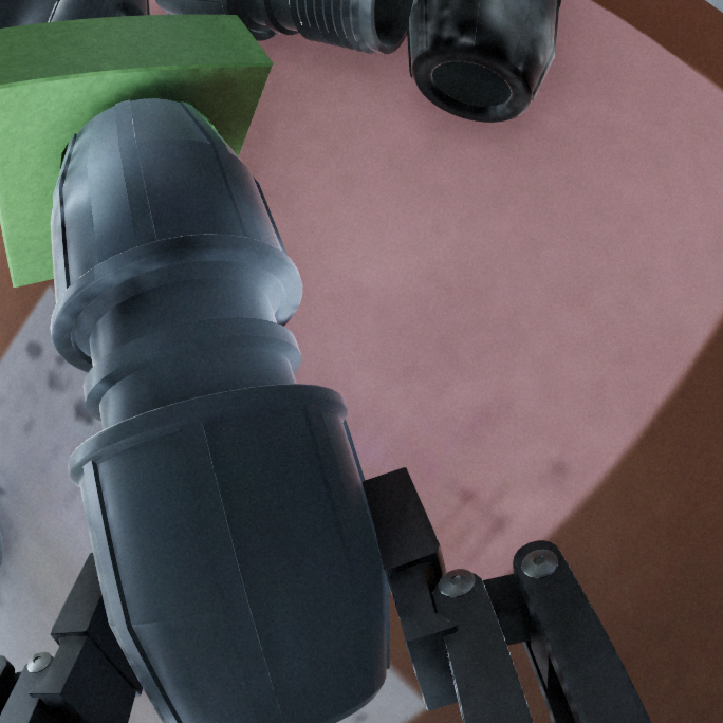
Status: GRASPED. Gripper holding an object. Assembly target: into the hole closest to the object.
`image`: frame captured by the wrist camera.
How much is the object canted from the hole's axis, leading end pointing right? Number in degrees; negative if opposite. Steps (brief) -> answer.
Leading end at (141, 154)
50 mm back along its center line: (185, 345)
If it were straight, that would be at (218, 344)
The difference has a component of 30.8 px left
At about 5.49 px/mm, that's 30.8 / 5.49 = 5.6 mm
Its tail end leans asin(5.6 / 50) = 6° that way, so its leading end points right
=> +6

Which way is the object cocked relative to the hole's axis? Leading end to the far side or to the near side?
Far side

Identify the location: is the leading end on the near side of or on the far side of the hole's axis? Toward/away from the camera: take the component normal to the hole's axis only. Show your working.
Leading end at (141, 154), hole at (139, 163)
Gap along the axis ≈ 6.2 mm
Pushed straight in, it lands at (134, 136)
Its miss has a component of 26.3 px to the near side
Scale that way ≈ 2.71 px/mm
Offset = 26.3 / 2.71 = 9.7 mm
=> Near side
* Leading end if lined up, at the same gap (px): (146, 180)
